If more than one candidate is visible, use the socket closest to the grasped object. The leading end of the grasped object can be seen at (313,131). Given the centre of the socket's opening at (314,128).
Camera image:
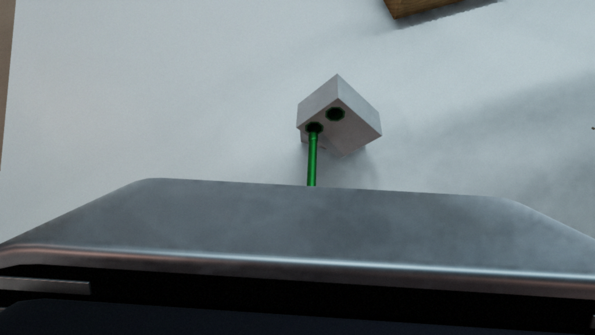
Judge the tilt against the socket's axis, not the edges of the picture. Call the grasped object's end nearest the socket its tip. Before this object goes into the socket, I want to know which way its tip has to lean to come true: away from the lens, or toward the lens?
Away from the lens
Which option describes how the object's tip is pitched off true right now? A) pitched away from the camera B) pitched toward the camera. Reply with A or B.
B
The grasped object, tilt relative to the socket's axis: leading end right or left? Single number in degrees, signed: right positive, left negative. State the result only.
0
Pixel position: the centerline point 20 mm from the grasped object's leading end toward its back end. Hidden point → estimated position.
(312,156)
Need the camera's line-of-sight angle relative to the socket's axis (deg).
46
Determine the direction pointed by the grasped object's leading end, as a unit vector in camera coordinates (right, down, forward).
[0.06, -0.85, 0.53]
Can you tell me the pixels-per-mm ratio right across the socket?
1.5
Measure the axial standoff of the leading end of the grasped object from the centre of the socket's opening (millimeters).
1.3
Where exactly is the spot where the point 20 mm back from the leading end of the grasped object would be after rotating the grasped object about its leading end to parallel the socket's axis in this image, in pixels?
(312,155)
